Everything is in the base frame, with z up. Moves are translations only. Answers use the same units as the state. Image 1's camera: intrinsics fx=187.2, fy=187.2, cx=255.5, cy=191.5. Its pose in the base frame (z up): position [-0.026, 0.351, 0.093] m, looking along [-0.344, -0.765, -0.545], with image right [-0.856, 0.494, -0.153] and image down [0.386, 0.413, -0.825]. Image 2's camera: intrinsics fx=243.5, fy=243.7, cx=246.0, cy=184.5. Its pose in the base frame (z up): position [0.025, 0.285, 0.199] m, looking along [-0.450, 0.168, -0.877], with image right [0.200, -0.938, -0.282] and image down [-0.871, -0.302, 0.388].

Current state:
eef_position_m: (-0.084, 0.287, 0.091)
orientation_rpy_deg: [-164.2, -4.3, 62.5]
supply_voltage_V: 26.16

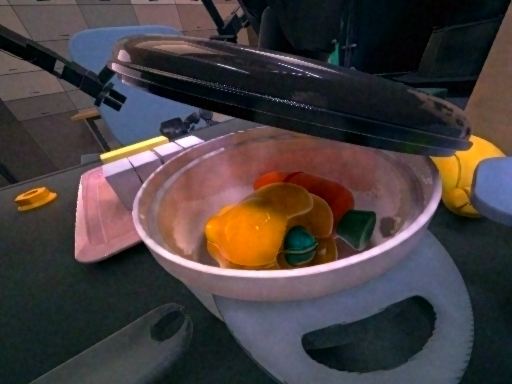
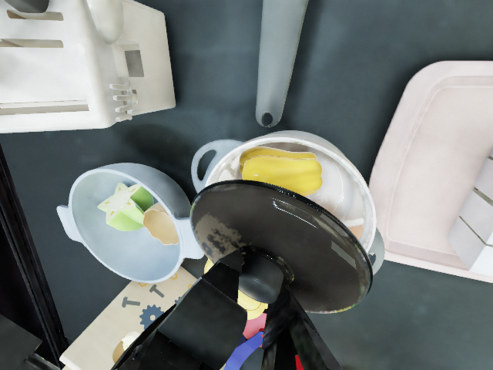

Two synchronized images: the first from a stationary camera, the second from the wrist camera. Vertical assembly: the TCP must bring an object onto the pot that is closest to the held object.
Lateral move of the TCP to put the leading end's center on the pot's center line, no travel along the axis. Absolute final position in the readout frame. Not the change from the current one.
(-0.075, 0.286, 0.091)
